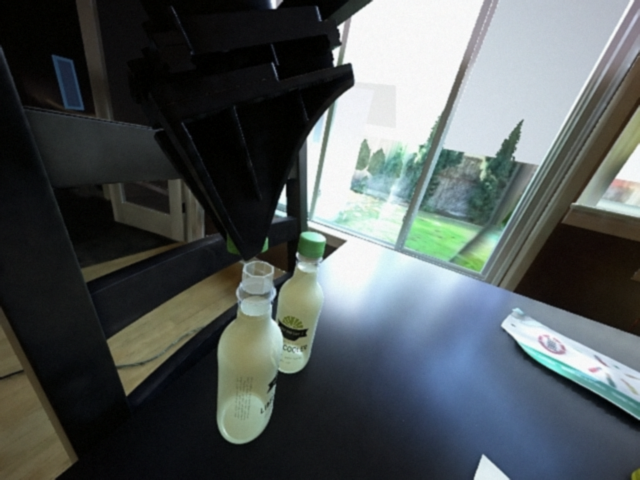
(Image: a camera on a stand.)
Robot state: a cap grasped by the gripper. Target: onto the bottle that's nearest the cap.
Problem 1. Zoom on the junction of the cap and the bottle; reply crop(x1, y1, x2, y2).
crop(190, 210, 290, 310)
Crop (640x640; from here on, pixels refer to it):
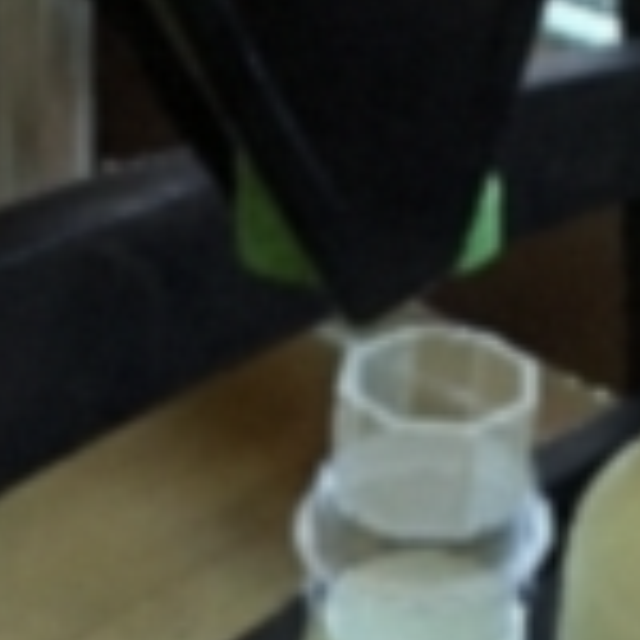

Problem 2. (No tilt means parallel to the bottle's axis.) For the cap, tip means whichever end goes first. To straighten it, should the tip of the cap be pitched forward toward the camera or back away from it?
The tip should be pitched back away from the camera.

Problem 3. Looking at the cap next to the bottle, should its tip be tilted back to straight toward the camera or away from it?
Its tip should be tilted back away from the camera.

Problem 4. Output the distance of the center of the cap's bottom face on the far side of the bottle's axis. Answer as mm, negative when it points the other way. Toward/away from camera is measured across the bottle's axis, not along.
10.9

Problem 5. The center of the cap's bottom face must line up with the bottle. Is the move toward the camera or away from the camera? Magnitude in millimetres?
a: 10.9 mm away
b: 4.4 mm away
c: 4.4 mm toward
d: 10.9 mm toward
d

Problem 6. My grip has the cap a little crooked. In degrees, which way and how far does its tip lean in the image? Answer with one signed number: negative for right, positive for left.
-5.7°
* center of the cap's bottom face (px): x=372, y=246
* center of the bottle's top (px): x=441, y=376
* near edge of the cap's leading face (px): x=363, y=288
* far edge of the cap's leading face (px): x=380, y=211
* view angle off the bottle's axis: 57.9°
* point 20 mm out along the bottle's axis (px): x=459, y=199
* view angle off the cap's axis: 72.0°
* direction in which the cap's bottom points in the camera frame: [-0.06, 0.96, 0.27]
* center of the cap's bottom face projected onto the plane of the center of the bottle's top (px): x=367, y=319
